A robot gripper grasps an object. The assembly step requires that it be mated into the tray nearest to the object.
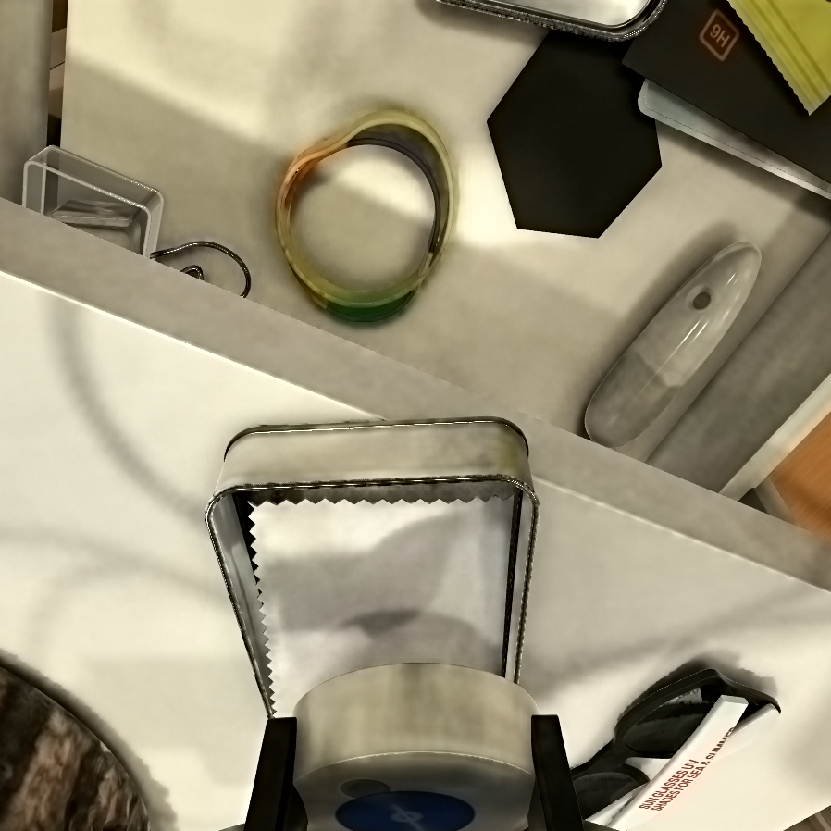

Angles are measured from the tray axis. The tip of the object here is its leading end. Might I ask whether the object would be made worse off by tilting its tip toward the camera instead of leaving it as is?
Yes
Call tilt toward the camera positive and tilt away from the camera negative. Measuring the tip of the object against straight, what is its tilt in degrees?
+6°
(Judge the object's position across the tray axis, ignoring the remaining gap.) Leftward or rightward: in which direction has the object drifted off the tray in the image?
Rightward
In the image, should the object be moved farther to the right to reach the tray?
No
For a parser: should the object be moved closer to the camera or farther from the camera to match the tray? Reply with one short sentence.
It should be moved farther from the camera.
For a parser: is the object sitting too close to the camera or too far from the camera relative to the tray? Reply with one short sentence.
It is too close to the camera.
